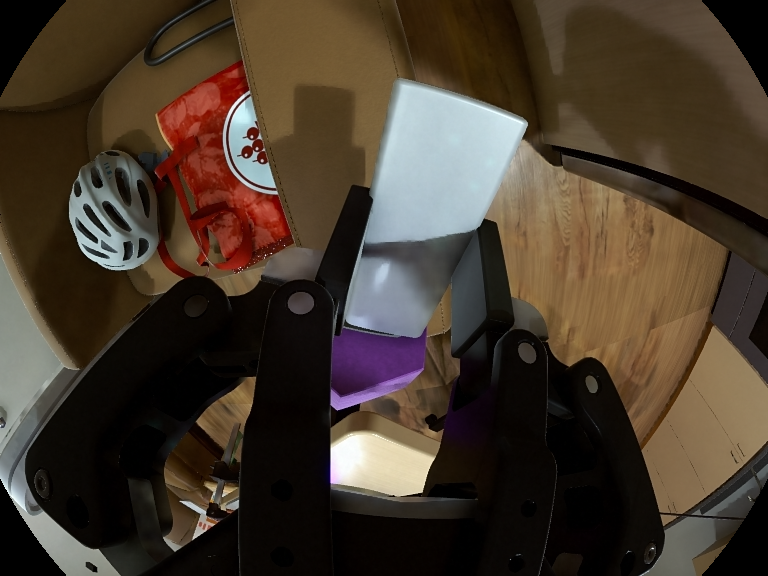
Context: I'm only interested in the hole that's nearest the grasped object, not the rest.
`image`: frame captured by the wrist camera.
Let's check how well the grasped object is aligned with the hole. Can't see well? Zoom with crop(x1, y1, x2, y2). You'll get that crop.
crop(150, 70, 540, 460)
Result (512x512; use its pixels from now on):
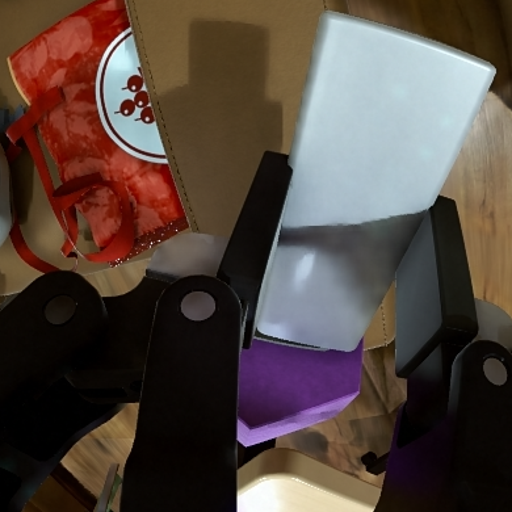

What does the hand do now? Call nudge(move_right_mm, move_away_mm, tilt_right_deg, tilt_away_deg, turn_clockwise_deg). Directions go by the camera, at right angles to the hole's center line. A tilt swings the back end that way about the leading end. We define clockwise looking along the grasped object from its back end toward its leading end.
nudge(-11.7, 1.1, 1, -7, 0)

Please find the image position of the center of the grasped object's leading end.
[306, 335]

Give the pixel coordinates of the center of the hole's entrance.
[272, 322]

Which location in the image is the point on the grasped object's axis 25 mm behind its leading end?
[325, 285]

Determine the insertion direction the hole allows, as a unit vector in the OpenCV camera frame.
[-0.19, 0.55, 0.81]

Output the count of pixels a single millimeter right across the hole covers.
3.1

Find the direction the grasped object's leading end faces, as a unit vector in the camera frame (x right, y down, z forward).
[-0.20, 0.64, 0.74]

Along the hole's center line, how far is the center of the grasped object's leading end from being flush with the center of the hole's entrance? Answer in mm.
1.1 mm

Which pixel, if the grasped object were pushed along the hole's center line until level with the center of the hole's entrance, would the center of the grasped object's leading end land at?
[306, 337]

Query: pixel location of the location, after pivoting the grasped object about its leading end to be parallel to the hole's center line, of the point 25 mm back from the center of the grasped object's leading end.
[324, 294]

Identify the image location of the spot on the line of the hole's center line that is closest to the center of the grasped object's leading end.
[272, 321]
